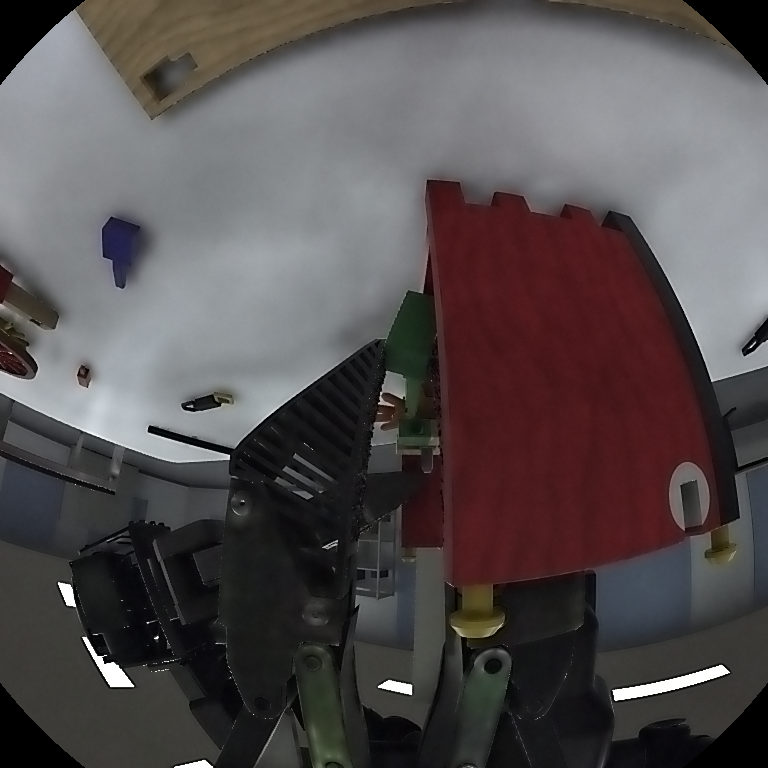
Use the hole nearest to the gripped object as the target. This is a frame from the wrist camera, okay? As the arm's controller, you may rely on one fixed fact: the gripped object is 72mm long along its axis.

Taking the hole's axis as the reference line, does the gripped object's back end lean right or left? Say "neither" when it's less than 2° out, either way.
neither
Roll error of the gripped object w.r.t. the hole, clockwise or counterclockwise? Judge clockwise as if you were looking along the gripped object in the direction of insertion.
Clockwise
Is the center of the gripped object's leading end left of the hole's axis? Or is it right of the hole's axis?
Left
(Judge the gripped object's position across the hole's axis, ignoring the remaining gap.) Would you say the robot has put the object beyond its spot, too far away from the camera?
Yes
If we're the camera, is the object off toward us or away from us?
away from us
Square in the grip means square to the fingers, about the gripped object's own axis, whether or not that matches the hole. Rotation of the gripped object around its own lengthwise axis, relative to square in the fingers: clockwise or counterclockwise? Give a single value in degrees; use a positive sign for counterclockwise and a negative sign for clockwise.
-16
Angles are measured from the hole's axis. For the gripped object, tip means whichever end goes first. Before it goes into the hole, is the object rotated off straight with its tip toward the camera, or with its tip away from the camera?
It's rotated with its tip toward the camera.
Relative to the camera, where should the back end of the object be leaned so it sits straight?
Toward the camera
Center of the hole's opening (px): (417, 428)
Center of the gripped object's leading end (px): (410, 415)
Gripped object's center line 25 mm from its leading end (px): (413, 387)
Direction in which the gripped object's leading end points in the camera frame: [0.01, 0.52, 0.85]
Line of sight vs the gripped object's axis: 26°
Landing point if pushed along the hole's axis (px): (410, 417)
